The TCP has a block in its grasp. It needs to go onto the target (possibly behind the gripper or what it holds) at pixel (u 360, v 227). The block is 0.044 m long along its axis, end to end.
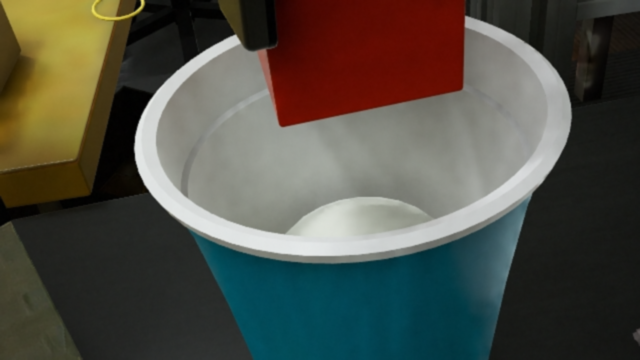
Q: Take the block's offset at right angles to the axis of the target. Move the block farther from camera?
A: No
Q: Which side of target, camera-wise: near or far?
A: Far.
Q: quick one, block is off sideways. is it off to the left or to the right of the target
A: to the right
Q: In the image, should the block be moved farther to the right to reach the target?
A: No
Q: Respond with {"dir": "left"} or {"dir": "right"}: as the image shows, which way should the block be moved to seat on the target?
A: {"dir": "left"}
